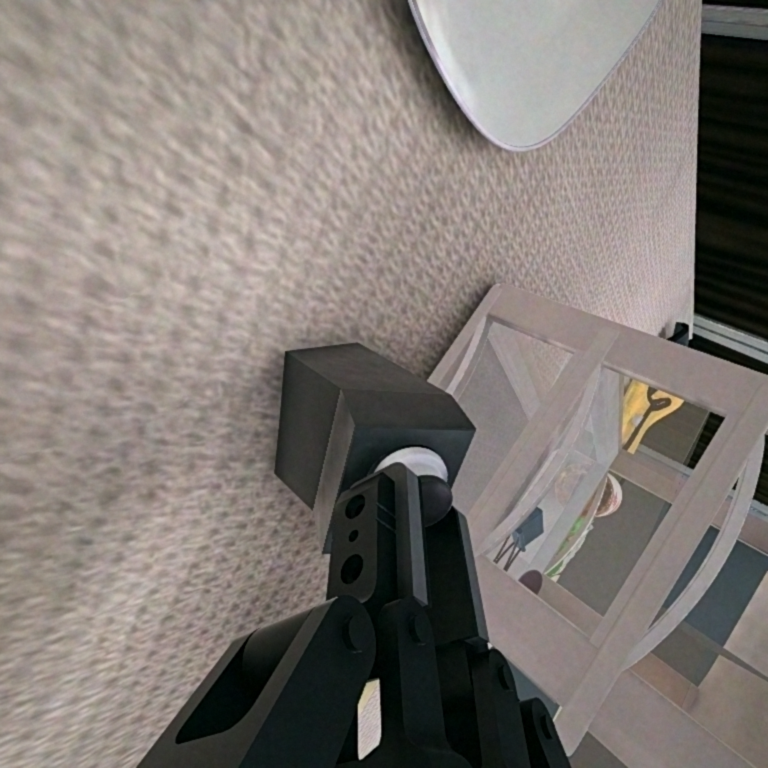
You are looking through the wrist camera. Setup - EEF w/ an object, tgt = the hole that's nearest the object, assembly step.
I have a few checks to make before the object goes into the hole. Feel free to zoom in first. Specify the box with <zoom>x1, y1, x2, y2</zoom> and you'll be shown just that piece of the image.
<zoom>320, 390, 470, 540</zoom>
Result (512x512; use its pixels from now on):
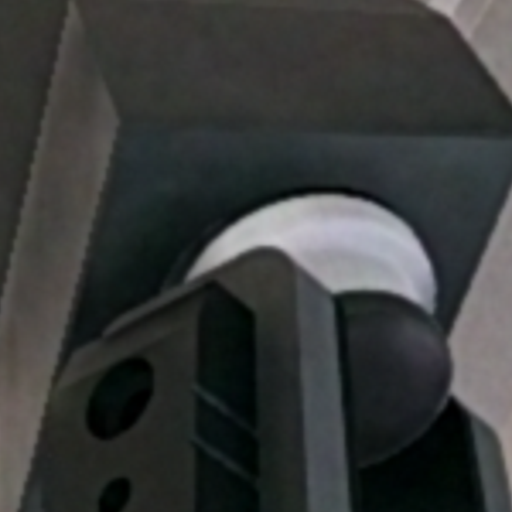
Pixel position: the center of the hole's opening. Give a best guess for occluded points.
(288, 294)
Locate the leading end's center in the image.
(300, 292)
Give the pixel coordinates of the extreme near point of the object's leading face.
(259, 203)
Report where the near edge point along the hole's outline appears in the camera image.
(246, 204)
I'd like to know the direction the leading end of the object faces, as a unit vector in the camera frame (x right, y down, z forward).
[-0.22, -0.49, 0.84]
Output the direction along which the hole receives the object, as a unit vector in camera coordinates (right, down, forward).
[-0.28, -0.52, 0.80]
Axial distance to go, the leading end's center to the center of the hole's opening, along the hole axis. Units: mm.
4.3 mm
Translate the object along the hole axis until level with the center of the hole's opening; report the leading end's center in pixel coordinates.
(285, 260)
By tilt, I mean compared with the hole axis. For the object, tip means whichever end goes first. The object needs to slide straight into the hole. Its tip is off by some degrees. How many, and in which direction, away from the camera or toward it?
3.8 degrees, away from the camera.
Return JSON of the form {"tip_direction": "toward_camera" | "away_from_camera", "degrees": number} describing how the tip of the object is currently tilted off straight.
{"tip_direction": "away_from_camera", "degrees": 3.8}
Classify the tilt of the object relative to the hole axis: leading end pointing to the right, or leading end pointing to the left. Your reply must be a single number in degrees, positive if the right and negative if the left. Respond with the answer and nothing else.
2.4
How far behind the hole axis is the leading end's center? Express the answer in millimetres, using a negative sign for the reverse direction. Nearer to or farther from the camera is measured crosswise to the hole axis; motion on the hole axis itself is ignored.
-4.3
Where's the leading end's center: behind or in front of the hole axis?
In front
